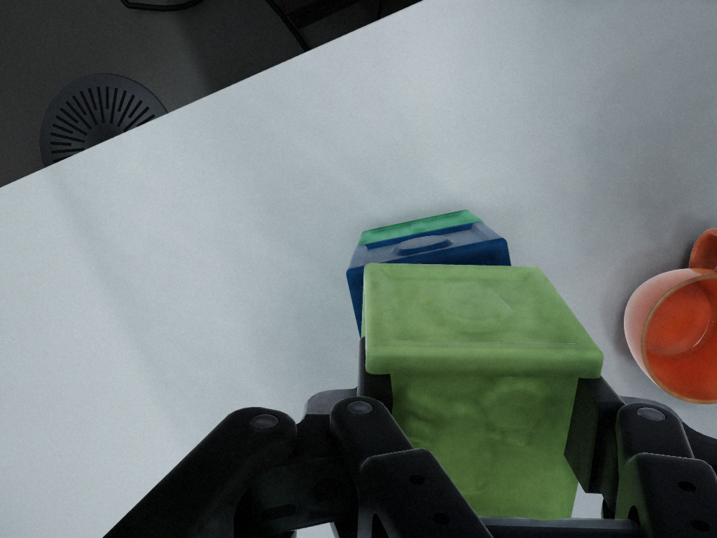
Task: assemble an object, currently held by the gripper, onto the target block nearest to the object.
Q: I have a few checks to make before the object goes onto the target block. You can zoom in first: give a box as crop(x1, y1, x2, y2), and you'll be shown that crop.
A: crop(240, 138, 640, 538)
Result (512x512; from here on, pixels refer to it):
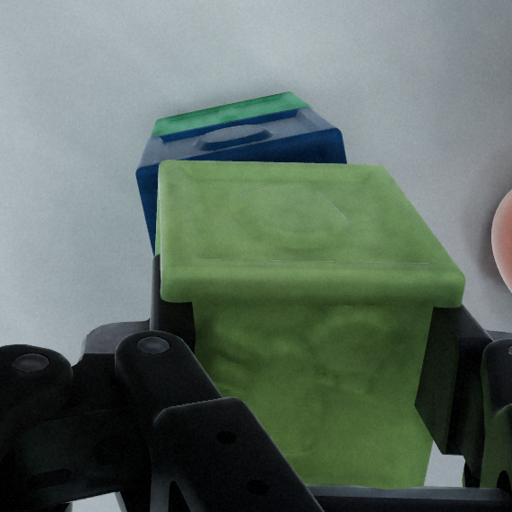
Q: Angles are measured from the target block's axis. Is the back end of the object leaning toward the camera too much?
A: No
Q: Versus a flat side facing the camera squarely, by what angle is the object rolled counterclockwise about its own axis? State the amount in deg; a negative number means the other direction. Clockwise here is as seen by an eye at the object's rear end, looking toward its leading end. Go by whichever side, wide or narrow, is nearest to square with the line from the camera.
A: -18
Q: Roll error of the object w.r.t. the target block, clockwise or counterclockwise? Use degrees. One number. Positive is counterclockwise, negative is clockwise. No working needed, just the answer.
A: -14
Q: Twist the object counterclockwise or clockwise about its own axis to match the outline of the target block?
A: Counterclockwise
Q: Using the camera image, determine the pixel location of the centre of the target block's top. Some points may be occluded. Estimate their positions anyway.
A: (256, 249)
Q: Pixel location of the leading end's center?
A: (262, 259)
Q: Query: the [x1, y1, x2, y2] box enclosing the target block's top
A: [133, 127, 376, 364]
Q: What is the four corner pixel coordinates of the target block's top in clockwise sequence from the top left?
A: (133, 169), (342, 127), (376, 328), (176, 364)
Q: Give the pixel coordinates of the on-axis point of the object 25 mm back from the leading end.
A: (277, 314)
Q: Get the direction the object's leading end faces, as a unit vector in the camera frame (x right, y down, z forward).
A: [-0.01, -0.38, 0.92]
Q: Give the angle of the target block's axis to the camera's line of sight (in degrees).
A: 17
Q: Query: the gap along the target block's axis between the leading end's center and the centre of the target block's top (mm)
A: 9
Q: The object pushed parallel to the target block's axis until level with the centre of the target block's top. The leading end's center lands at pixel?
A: (259, 250)
